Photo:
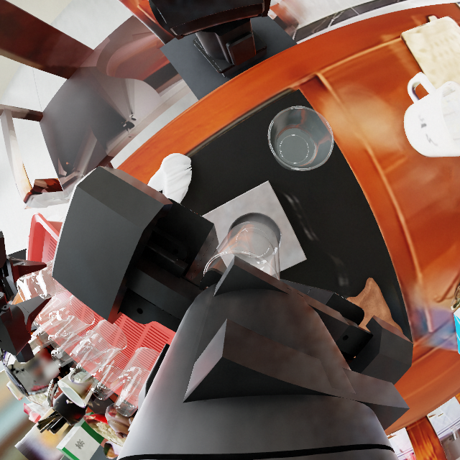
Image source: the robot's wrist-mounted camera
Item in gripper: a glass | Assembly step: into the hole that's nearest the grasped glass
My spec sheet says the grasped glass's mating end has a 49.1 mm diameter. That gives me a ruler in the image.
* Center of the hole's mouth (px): (254, 239)
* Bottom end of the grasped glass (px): (252, 242)
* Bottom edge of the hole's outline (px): (253, 264)
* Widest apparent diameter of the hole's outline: 54 px
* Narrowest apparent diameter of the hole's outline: 52 px
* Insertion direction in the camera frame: [0.18, -0.20, 0.96]
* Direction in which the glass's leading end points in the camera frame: [0.23, -0.46, 0.86]

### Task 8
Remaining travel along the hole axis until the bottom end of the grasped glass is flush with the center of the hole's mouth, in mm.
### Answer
Hard to tell from nearly end-on: roughly 5 to 27 mm. A look from the side would help.
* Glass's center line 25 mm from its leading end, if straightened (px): (250, 250)
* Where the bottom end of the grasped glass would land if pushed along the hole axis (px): (253, 240)
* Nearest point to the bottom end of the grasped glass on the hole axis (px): (253, 241)

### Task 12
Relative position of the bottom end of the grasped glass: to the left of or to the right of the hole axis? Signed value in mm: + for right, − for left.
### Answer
-1

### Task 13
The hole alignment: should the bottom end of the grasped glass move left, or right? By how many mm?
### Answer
Right, 1 mm

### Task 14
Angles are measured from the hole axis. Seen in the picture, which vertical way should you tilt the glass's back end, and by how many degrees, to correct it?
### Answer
Up, 16°

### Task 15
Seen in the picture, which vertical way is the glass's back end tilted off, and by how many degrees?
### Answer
Down, 16°

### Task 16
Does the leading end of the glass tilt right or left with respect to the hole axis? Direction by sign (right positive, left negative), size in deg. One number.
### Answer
4

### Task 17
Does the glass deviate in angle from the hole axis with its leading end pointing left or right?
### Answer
Right

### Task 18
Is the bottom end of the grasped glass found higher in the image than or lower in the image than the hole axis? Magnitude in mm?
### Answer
Lower, 1 mm
